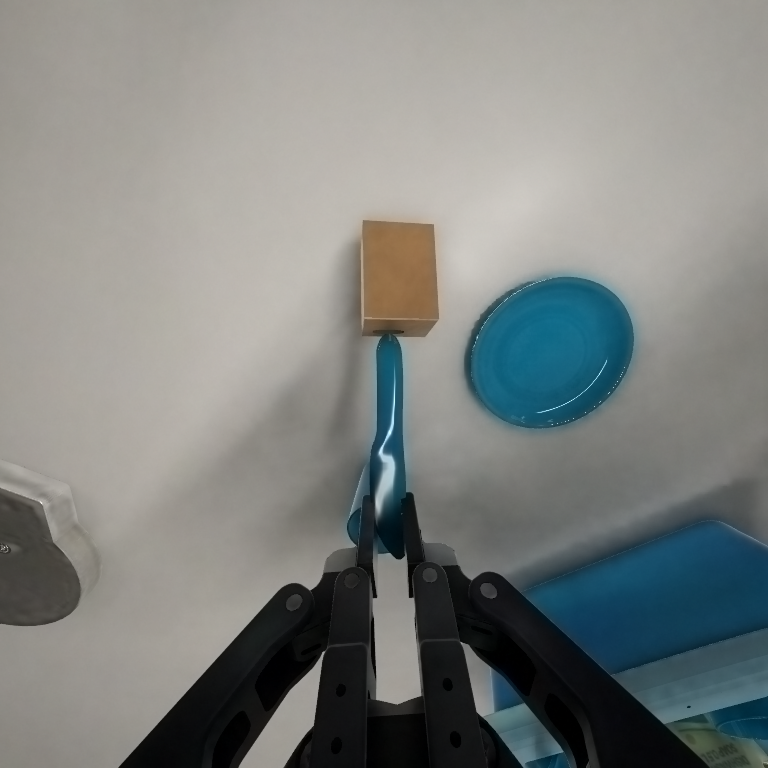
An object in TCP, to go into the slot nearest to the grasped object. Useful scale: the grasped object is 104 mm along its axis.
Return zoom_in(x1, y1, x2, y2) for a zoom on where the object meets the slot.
zoom_in(350, 310, 470, 430)
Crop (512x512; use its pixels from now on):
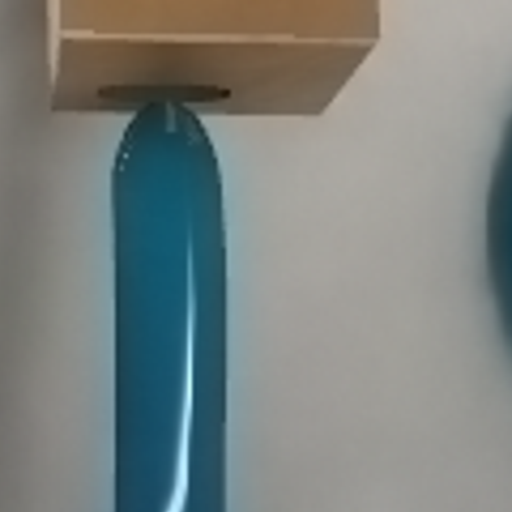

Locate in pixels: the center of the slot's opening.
(164, 93)

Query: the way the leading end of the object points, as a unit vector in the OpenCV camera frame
[-0.01, -1.00, -0.04]

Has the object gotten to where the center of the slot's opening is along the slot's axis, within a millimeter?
Yes

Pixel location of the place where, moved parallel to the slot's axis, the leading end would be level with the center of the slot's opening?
(164, 95)

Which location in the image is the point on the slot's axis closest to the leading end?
(164, 100)

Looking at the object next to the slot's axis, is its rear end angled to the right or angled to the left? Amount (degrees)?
1° left

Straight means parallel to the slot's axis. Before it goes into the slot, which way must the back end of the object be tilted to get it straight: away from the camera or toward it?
The back end must be tilted 11° toward the camera.

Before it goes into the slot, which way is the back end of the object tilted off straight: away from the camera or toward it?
The back end is tilted 11° away from the camera.
